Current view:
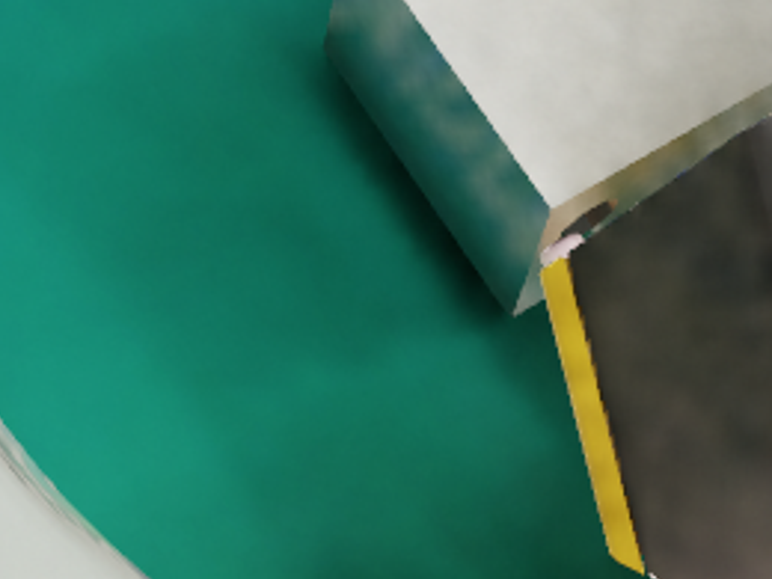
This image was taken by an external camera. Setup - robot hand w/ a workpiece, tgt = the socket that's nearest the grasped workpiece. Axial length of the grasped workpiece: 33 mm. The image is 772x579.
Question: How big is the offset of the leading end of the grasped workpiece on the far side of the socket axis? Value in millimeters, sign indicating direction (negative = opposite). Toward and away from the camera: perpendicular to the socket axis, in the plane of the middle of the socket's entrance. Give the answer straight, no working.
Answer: -5.6
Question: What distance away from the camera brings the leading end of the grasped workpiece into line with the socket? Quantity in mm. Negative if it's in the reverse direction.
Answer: 5.6
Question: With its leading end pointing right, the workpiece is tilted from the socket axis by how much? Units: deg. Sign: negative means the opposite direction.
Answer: 2.3
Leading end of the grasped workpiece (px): (557, 244)
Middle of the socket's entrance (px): (587, 221)
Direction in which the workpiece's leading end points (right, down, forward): [-0.53, -0.82, 0.22]
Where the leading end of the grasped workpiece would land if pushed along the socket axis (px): (550, 233)
